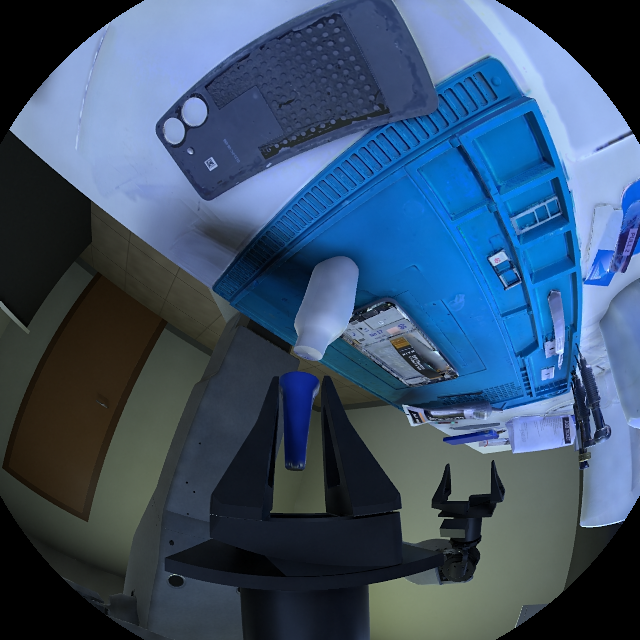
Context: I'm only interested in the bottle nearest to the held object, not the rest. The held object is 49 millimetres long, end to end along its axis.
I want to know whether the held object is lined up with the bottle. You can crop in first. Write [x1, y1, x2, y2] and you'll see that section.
[160, 300, 380, 520]
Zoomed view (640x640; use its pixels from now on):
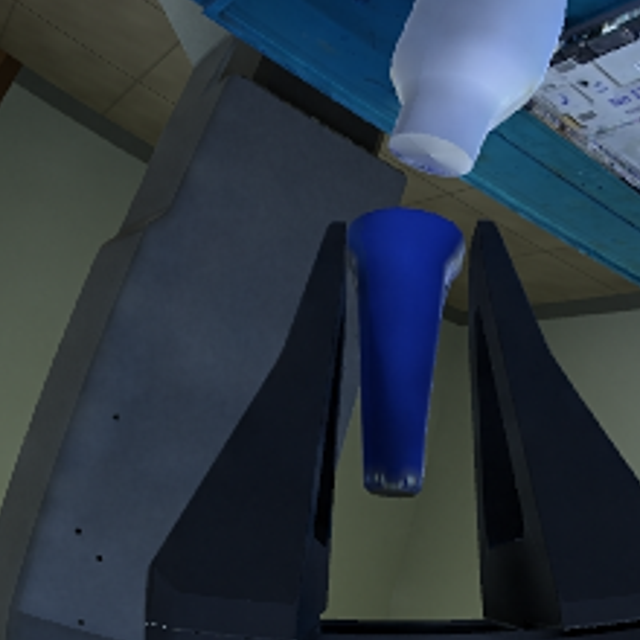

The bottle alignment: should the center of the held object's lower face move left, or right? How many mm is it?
Right, 0.4 mm

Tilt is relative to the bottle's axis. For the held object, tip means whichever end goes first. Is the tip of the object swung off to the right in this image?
No.

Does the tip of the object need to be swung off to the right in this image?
Yes.

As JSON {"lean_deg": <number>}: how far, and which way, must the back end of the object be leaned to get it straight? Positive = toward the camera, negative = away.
{"lean_deg": -10}

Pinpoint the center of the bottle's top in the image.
(430, 155)

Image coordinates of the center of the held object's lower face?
(406, 236)

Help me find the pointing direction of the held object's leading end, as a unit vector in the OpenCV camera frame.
[0.02, -0.72, 0.70]

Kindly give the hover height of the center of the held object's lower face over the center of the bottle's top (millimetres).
18.5 mm

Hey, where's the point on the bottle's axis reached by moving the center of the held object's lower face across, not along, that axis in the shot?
(407, 237)

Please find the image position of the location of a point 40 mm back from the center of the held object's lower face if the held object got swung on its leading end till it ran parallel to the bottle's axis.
(349, 437)

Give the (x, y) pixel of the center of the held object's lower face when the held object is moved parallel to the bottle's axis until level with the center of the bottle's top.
(429, 154)
